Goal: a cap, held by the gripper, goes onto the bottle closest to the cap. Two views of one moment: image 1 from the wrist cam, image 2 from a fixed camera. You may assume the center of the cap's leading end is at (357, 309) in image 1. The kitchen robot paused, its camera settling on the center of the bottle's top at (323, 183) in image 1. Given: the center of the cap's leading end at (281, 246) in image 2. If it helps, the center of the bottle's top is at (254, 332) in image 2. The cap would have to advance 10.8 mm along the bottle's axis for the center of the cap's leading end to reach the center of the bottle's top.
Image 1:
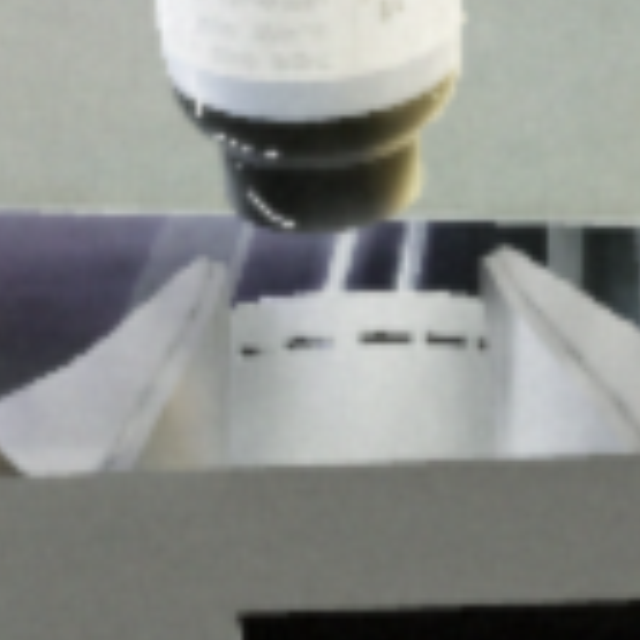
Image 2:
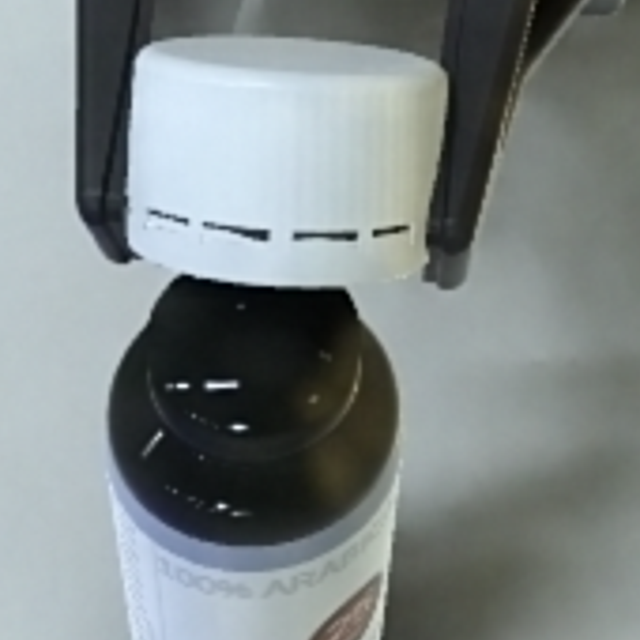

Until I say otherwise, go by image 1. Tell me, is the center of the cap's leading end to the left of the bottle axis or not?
no
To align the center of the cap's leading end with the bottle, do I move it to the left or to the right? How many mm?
2.0 mm left
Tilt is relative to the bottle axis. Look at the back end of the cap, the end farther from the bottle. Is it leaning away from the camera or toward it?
Toward it
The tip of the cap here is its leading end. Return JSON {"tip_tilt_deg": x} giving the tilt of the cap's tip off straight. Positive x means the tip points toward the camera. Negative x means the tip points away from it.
{"tip_tilt_deg": -37.1}
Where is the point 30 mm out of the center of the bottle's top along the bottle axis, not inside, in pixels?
(349, 540)
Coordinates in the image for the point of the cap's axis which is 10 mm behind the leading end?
(364, 451)
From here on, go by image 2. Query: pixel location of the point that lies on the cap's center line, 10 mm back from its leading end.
(290, 104)
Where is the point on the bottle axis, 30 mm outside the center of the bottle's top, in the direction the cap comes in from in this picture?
(249, 40)
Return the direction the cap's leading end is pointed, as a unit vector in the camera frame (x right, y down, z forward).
[-0.07, 0.99, 0.12]
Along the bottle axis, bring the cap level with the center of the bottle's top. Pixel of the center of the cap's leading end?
(280, 337)
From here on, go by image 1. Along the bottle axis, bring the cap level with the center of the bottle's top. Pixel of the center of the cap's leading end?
(348, 180)
